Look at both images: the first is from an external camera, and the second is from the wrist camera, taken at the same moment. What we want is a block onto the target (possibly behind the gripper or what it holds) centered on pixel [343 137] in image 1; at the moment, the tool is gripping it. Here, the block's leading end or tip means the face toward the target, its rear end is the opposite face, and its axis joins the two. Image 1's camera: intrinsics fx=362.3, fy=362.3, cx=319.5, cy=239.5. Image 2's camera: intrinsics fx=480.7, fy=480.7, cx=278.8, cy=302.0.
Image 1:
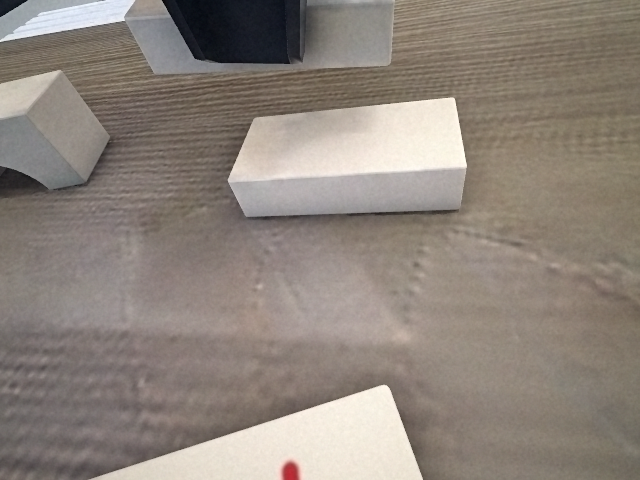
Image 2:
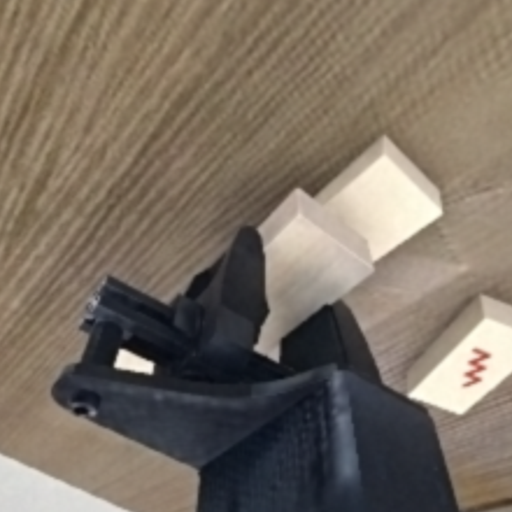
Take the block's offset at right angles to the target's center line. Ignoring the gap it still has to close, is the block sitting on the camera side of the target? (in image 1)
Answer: No
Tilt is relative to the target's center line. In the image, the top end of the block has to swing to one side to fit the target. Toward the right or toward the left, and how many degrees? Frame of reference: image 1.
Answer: Toward the left, 3°
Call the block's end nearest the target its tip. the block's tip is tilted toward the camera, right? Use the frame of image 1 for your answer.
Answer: no
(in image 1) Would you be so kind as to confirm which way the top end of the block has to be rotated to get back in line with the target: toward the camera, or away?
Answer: Away
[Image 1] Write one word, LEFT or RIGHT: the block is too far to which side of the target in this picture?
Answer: LEFT
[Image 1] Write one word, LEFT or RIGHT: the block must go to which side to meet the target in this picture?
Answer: RIGHT
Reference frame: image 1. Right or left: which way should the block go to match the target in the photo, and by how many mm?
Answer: Right, 11.8 mm
